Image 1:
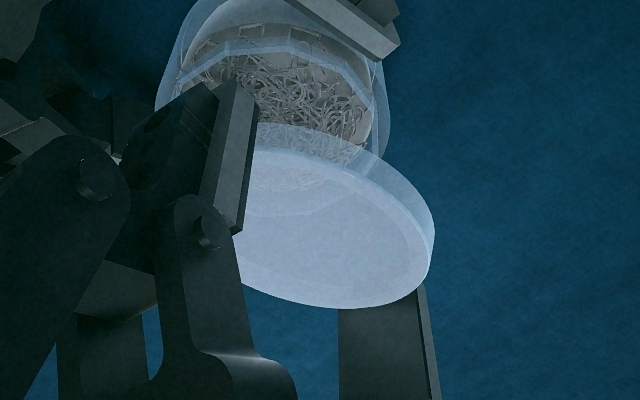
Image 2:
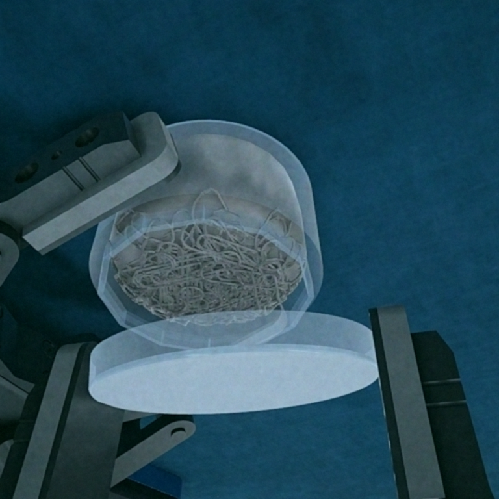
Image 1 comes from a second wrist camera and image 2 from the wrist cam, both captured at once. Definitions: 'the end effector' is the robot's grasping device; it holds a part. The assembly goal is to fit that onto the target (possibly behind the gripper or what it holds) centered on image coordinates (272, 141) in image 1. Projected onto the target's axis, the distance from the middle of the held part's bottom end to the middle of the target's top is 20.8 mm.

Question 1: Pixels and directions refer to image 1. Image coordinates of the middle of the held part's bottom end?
[301, 216]
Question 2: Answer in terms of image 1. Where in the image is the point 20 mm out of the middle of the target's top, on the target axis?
[267, 198]
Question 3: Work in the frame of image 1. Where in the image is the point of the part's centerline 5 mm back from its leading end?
[295, 234]
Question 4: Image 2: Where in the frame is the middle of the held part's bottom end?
[234, 356]
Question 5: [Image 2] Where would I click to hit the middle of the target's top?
[206, 295]
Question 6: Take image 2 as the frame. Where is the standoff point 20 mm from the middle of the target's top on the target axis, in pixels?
[201, 366]
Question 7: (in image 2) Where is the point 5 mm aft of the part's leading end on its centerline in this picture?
[236, 379]
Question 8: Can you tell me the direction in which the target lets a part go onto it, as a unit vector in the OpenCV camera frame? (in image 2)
[0.00, -0.74, 0.67]
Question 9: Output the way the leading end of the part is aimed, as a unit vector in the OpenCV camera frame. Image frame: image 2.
[-0.07, -0.90, 0.43]
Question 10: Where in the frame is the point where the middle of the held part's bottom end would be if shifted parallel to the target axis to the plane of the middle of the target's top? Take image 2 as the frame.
[236, 281]
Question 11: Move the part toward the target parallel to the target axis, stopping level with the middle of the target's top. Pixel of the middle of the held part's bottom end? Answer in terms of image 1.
[303, 157]
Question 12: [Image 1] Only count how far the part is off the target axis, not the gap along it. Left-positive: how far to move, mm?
8.1 mm
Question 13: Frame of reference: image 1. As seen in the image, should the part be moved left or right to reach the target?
Left
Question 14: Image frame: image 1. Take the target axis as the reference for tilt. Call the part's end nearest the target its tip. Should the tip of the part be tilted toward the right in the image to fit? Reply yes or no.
no
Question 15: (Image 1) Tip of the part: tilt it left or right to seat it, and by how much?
Left by 13.3°
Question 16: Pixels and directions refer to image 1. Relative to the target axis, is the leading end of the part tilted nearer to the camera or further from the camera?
Nearer
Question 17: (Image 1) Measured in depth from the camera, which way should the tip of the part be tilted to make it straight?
Away from the camera
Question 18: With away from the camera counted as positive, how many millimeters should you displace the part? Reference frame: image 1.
-4.4 mm
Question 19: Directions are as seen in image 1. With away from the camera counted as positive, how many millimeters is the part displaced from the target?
4.4 mm
